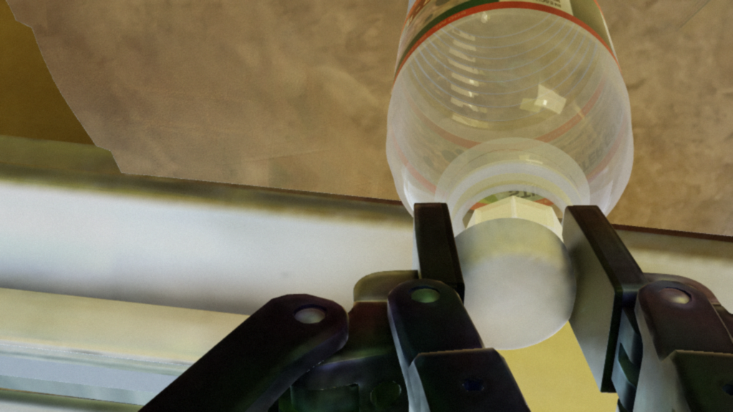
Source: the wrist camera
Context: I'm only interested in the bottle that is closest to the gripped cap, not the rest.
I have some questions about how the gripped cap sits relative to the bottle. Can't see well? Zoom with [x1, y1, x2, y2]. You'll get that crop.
[390, 180, 590, 380]
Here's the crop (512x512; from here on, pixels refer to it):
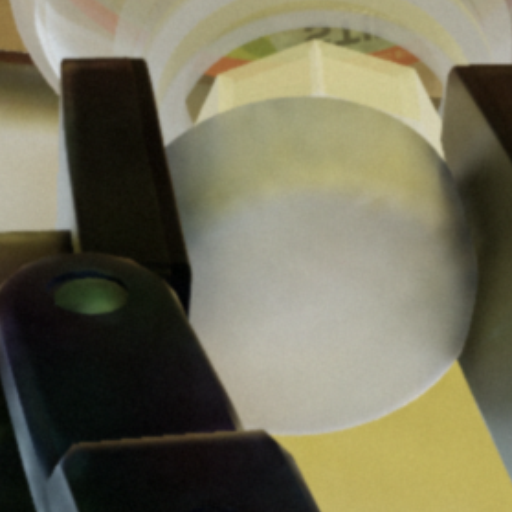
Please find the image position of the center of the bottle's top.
[320, 200]
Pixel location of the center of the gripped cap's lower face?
[289, 232]
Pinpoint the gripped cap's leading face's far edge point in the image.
[297, 359]
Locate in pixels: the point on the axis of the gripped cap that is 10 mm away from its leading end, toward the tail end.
[305, 311]
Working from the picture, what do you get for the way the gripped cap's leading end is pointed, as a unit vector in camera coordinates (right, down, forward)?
[0.01, -0.56, 0.83]
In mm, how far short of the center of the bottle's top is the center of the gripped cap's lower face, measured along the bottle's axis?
4 mm
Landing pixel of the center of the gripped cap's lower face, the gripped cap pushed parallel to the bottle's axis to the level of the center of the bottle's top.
[287, 204]
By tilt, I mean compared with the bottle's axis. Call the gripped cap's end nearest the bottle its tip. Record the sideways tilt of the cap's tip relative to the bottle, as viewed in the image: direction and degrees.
Left, 6°
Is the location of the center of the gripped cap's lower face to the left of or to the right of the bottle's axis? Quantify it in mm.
Left, 3 mm
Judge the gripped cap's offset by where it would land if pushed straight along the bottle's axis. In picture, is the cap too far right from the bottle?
No
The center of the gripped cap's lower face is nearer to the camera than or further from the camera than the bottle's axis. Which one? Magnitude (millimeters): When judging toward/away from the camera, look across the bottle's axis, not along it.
0 mm
